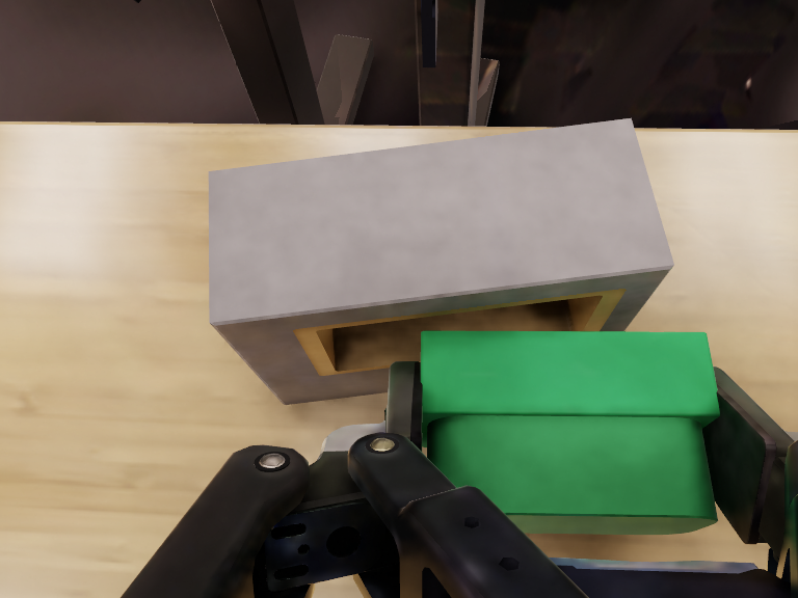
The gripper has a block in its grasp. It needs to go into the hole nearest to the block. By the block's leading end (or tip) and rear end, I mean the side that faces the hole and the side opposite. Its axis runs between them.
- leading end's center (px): (551, 356)
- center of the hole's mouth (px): (457, 336)
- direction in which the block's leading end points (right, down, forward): [0.02, -0.90, 0.44]
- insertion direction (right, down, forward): [-0.11, -0.92, 0.38]
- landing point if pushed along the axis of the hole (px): (545, 326)
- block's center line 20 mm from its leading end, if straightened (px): (568, 438)
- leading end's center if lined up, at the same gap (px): (461, 366)

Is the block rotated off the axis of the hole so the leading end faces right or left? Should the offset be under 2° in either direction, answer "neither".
right

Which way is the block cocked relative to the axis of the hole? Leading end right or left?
right

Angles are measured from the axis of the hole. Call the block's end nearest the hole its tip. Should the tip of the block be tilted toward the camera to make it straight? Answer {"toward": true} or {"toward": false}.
{"toward": true}

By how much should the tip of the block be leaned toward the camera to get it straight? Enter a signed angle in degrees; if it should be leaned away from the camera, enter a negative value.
5°

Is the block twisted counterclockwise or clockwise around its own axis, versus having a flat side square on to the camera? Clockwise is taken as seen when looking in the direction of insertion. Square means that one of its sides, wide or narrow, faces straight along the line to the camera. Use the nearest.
clockwise

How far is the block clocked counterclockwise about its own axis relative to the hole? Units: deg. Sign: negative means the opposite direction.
-1

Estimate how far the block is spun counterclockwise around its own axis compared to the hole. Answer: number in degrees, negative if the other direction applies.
-1

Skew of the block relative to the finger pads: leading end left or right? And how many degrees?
0°

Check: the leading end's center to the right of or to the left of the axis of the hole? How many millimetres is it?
21.5 mm right
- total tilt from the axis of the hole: 8°
